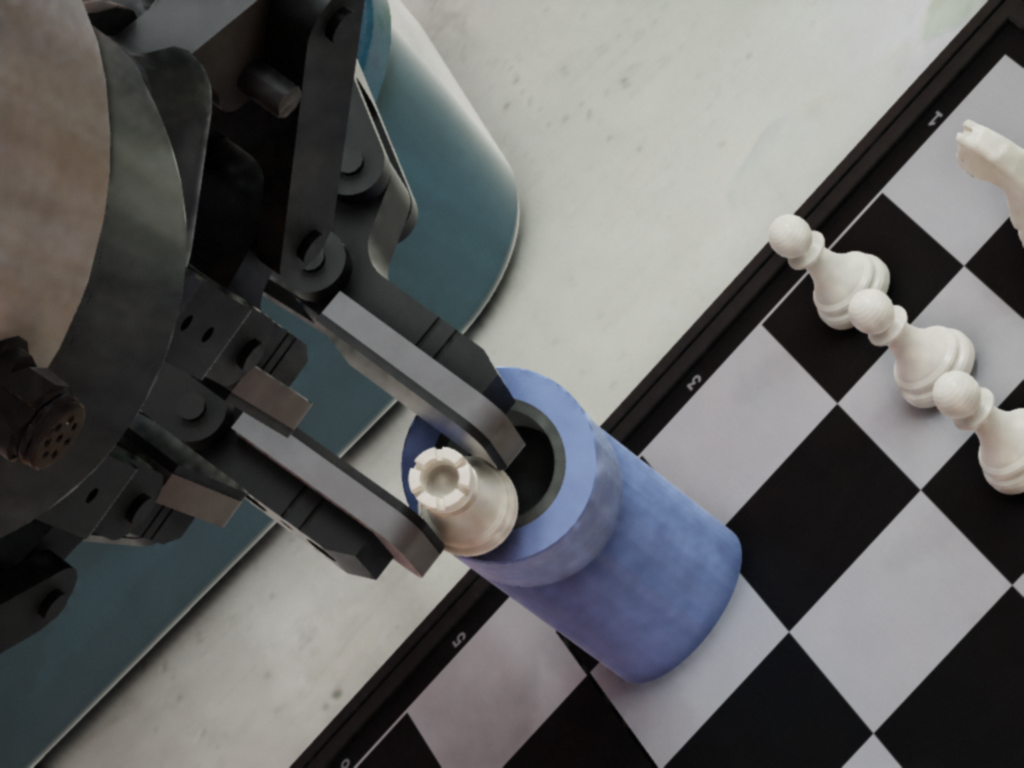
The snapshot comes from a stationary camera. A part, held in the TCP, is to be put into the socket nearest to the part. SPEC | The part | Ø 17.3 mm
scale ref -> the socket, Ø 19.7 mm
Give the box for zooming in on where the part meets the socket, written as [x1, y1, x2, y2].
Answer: [290, 310, 680, 700]
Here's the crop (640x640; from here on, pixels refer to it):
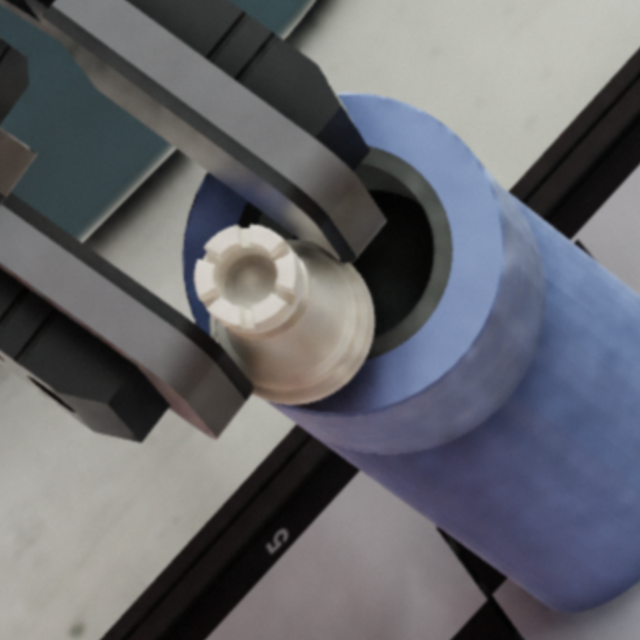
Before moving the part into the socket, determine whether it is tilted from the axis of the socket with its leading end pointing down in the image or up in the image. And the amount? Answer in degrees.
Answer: 1 degree down
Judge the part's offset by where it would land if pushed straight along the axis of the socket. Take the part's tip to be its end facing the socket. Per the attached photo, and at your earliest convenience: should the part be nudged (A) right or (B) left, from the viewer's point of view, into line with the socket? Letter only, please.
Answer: A
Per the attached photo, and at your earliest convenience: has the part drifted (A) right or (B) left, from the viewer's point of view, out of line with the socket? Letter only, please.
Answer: B
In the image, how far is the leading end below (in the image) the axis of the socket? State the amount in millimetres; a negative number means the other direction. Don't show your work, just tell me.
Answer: 8.5
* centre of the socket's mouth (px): [342, 253]
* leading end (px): [294, 324]
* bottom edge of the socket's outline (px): [342, 344]
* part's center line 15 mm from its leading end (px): [269, 299]
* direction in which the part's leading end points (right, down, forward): [0.16, 0.21, 0.96]
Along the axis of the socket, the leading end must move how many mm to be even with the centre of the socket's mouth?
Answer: Unclear from nearly end-on: probably 0 to 28 mm. A side view would settle it.
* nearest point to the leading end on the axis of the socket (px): [332, 243]
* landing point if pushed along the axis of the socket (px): [304, 333]
